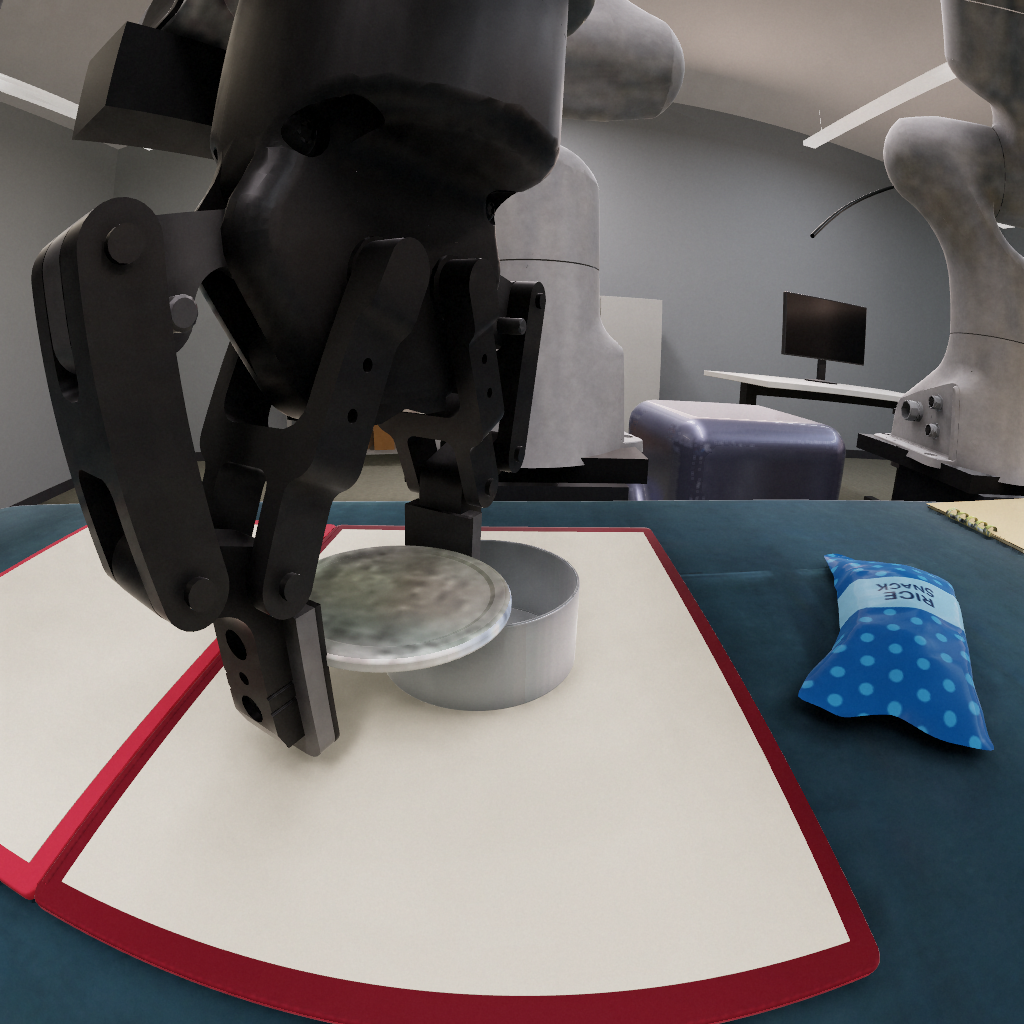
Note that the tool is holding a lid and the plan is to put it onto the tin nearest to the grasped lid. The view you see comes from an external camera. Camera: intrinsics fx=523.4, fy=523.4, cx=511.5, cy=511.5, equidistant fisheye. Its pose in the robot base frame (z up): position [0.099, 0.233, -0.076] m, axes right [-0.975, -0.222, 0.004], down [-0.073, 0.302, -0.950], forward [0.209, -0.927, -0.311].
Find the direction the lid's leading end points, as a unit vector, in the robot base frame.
[0.03, 0.00, -1.00]
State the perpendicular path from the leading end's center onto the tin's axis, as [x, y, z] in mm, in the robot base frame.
[-14.2, -25.4, 0.0]
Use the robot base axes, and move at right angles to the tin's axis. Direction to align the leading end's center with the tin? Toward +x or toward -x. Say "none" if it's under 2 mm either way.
-x
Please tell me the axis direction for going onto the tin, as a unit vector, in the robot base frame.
[0.00, 0.00, -1.00]
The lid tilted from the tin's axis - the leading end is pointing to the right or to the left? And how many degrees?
2° left
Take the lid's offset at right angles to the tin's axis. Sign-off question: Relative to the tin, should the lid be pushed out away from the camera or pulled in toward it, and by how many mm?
Out away from the camera, 18.2 mm
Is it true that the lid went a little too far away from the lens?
No
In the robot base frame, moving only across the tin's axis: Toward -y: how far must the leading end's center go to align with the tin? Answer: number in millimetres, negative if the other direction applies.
25.4
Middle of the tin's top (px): [476, 576]
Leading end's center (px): [390, 602]
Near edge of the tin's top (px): [488, 628]
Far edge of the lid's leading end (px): [396, 554]
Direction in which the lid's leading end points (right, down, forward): [-0.03, 0.95, 0.32]
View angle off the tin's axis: 65°
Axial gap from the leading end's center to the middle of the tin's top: 2.7 mm
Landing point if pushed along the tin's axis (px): [391, 612]
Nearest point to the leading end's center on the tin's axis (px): [476, 567]
